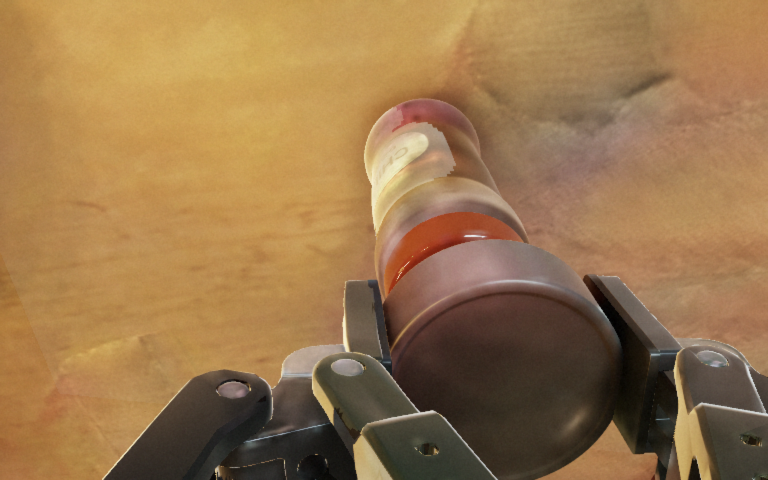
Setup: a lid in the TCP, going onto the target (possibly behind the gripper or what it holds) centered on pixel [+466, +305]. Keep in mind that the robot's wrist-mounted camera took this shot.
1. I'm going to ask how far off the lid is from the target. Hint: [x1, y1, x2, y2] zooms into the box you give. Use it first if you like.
[240, 10, 710, 480]
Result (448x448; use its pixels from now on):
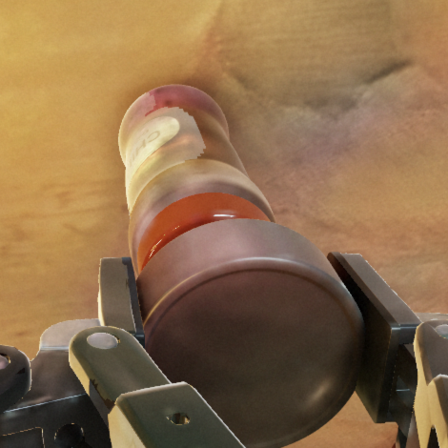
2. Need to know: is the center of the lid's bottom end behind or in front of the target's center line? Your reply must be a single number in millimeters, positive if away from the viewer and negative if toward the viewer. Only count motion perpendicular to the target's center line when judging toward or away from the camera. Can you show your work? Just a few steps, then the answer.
Leading end at (233, 315), target at (215, 281)
Gap along the axis ≈ 27.8 mm
Pushed straight on, it lands at (214, 252)
Its miss has a component of 28.7 px toward the viewer
Scale that way ≈ 3.11 px/mm
Offset = 28.7 / 3.11 = 9.2 mm
=> -9.2
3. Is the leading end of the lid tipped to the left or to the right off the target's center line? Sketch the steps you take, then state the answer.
Leading end at (233, 315)
10 mm back along its center line: (241, 340)
If it were straight, that would be at (241, 343)
The difference has a component of 1.3 px to the right
At about 4.62 px/mm, that's 1.3 / 4.62 = 0.3 mm
Its back end leans asin(0.3 / 10) = 2° that way, so its leading end points to the left
=> left
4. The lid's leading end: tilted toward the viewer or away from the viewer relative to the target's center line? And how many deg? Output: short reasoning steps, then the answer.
If it were straight, the lid would be seen about 38° from end-on
It's seen about 34° from end-on
Its back end leans 38 - 34 = 4° toward the viewer, so its leading end points away from the viewer
=> 4° away
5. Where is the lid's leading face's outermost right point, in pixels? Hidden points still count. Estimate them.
(339, 284)
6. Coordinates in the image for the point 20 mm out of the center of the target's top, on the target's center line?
(228, 327)
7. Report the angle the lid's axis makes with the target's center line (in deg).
4
